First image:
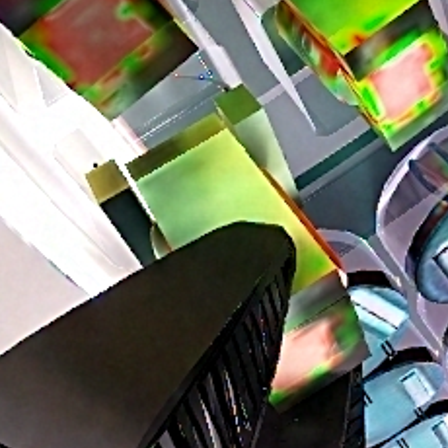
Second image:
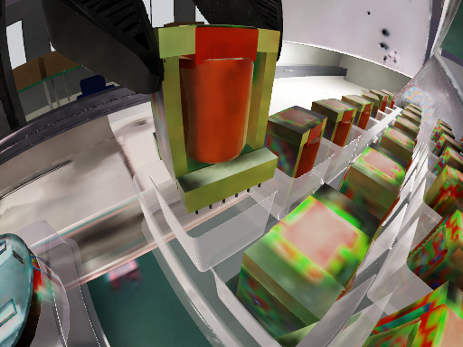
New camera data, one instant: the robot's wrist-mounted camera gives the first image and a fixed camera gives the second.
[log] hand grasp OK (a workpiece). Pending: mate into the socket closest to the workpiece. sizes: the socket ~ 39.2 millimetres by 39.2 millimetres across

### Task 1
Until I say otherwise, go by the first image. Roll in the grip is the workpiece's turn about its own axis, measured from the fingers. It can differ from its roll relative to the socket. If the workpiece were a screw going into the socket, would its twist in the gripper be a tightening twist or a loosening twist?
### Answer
It would be a tightening twist of 6 degrees.
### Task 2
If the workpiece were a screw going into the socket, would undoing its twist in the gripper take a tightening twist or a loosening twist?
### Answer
It would take a loosening twist of 6 degrees.
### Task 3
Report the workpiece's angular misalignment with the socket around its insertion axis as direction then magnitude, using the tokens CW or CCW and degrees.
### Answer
CW 5
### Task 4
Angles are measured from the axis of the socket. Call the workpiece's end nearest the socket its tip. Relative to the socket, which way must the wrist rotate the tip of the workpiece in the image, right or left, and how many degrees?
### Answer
Right, 3 degrees
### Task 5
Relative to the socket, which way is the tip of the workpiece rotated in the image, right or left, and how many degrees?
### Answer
Left, 3 degrees
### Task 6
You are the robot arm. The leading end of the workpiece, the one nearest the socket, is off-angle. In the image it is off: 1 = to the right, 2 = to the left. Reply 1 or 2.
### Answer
2
